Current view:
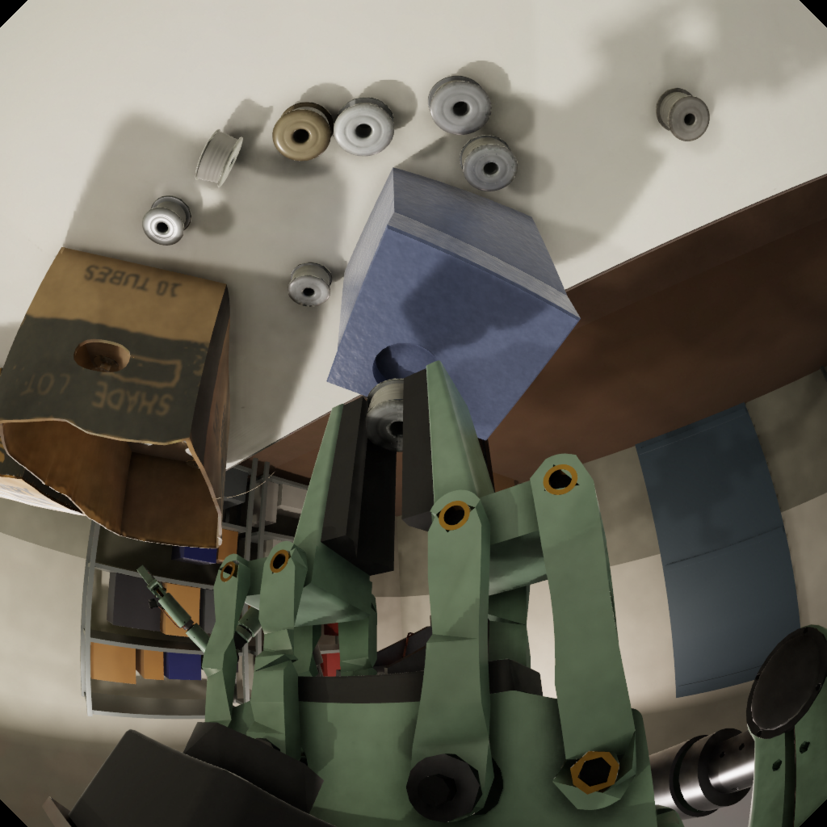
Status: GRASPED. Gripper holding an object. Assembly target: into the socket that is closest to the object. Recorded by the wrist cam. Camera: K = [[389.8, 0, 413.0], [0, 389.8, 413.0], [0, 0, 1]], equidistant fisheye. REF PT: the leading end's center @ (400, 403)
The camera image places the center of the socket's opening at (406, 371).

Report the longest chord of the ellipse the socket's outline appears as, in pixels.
68 px
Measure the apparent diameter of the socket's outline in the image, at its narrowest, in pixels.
54 px
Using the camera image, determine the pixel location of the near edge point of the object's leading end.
(404, 377)
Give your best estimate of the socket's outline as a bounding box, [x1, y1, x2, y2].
[372, 343, 439, 397]
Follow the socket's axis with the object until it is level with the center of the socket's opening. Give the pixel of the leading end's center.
(405, 367)
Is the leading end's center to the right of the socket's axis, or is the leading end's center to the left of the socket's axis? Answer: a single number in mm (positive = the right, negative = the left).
-0.4
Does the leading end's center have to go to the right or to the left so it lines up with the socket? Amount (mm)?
right, 0.4 mm
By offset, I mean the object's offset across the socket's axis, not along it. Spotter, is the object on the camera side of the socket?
Yes
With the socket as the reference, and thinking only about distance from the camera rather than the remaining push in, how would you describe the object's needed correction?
Further from the camera
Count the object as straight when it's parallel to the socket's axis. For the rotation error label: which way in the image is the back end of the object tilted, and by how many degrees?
Right, 4°
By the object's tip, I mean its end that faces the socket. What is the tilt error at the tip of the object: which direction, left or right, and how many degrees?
Left, 4°
